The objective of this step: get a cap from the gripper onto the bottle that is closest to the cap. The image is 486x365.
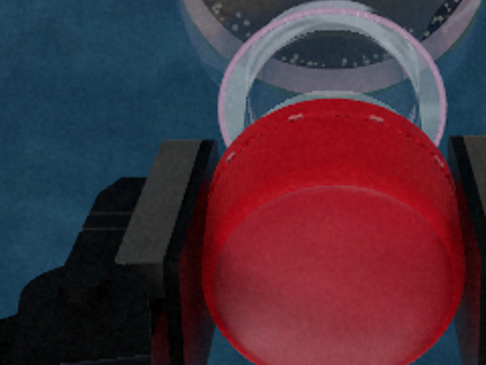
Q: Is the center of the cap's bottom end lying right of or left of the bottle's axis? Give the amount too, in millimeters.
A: 0.0 mm

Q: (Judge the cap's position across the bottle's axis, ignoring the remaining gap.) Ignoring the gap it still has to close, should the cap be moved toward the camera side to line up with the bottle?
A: No
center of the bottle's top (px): (332, 172)
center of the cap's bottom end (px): (332, 207)
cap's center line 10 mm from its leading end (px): (333, 253)
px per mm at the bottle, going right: 7.5
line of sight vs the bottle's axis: 31.3°
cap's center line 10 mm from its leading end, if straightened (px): (332, 254)
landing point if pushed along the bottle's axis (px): (332, 160)
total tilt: 1.0°
